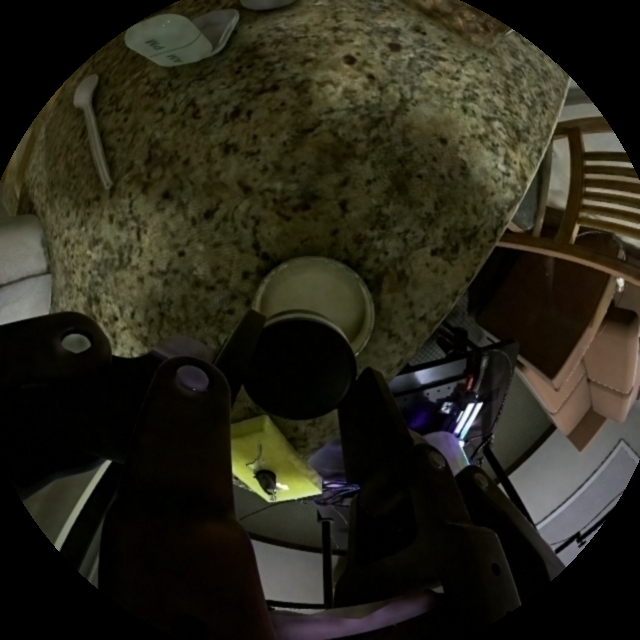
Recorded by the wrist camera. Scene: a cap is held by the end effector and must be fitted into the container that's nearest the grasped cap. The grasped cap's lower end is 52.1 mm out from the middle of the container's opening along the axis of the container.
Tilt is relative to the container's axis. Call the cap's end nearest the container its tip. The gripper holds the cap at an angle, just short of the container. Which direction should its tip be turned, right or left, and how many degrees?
Right, 6 degrees
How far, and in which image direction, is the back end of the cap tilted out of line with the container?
6° to the right
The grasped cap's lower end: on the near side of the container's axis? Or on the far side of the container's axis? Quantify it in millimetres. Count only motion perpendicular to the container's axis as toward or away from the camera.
Near side, 3 mm
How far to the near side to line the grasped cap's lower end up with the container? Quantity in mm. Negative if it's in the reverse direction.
-3
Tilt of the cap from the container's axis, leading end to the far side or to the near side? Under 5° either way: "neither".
neither
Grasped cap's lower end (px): [297, 359]
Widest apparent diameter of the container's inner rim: 117 px
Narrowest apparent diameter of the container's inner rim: 110 px
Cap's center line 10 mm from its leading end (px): [298, 372]
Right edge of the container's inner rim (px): [370, 324]
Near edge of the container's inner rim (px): [318, 259]
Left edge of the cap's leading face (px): [245, 356]
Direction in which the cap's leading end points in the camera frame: [-0.12, -0.32, 0.94]
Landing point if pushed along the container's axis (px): [303, 314]
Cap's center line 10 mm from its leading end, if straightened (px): [296, 373]
